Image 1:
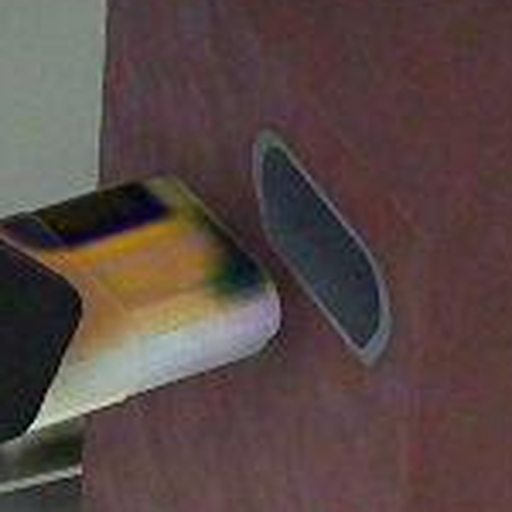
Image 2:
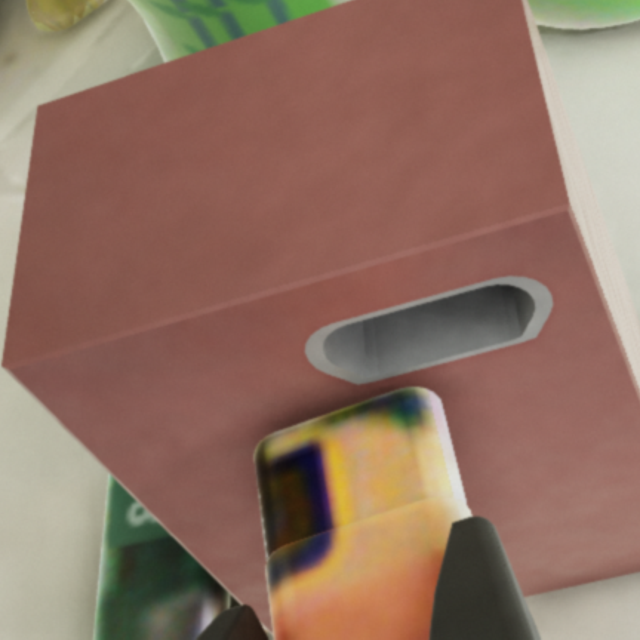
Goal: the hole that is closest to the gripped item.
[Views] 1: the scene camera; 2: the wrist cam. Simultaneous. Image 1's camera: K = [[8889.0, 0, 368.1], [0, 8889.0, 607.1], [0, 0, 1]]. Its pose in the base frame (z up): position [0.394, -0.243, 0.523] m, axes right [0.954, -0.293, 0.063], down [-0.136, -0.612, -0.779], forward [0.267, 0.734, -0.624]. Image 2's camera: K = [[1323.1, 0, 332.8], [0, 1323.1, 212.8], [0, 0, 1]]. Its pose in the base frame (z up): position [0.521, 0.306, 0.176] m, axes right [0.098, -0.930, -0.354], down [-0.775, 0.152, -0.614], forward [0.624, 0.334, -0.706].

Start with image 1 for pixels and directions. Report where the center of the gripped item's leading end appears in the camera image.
[219, 258]

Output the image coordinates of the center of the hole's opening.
[319, 248]

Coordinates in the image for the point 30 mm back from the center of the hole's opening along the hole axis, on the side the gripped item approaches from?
[6, 324]

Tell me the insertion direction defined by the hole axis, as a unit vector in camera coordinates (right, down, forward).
[0.89, -0.23, 0.38]

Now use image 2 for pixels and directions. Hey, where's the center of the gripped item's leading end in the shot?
[348, 428]

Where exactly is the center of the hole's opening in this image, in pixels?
[429, 332]

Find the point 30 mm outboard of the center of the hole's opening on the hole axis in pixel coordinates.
[463, 594]

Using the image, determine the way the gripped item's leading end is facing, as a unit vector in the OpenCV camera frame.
[-0.15, -0.72, 0.68]

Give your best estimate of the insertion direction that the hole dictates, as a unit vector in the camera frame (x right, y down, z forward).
[-0.05, -0.74, 0.67]

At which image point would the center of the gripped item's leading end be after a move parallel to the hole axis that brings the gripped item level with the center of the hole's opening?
[346, 406]

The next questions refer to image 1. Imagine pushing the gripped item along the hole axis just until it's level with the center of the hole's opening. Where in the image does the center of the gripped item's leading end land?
[249, 251]

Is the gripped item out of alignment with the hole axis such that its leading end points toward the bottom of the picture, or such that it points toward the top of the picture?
up

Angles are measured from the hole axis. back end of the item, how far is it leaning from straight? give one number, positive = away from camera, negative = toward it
-4°

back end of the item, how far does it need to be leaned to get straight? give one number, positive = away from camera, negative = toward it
+4°

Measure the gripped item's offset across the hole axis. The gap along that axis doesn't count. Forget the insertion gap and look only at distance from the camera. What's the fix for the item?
Move it toward the camera.
